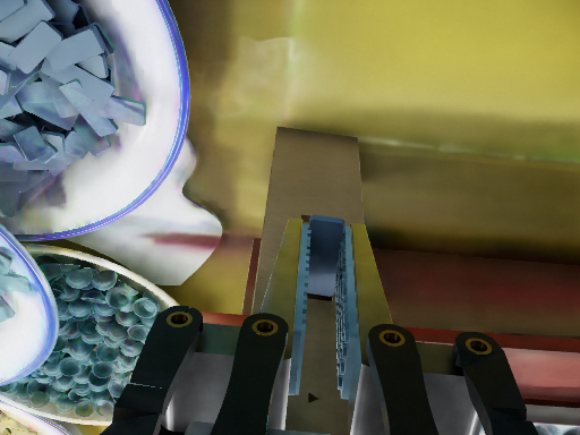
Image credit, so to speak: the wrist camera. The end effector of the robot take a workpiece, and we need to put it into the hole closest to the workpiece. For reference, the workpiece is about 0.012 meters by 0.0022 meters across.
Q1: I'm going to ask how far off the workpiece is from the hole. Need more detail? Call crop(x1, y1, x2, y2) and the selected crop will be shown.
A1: crop(230, 190, 410, 370)
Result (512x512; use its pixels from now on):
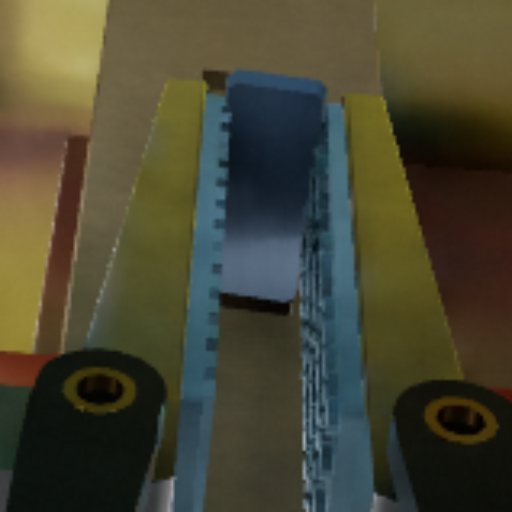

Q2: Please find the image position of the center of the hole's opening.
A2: (241, 297)

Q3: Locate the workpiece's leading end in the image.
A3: (250, 293)

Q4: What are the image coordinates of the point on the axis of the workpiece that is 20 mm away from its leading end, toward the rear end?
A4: (265, 174)

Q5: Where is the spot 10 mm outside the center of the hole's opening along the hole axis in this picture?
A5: (253, 243)

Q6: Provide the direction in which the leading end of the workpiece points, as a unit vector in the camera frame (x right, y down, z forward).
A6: [-0.06, 0.80, 0.60]

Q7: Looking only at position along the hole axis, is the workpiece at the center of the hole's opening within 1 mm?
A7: no

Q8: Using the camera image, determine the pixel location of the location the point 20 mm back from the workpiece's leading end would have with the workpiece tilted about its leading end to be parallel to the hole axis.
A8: (277, 177)

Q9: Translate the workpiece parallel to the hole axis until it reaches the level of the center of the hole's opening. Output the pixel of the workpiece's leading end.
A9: (241, 334)

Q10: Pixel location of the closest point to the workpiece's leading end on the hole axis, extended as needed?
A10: (250, 256)

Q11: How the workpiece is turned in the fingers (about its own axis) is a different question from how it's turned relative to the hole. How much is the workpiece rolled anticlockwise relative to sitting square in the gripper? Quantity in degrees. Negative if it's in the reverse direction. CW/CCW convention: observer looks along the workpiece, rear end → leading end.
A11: -4

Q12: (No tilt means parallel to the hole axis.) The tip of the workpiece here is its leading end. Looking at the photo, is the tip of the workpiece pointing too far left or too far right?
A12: It's pointing too far right.

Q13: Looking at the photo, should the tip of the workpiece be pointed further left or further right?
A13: It should be pointed further left.

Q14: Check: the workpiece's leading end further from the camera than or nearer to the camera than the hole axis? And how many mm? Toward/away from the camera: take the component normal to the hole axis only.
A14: 6.7 mm nearer

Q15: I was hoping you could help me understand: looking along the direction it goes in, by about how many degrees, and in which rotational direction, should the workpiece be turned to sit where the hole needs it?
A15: 6° counterclockwise

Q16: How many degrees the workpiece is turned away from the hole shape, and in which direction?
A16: 6° clockwise
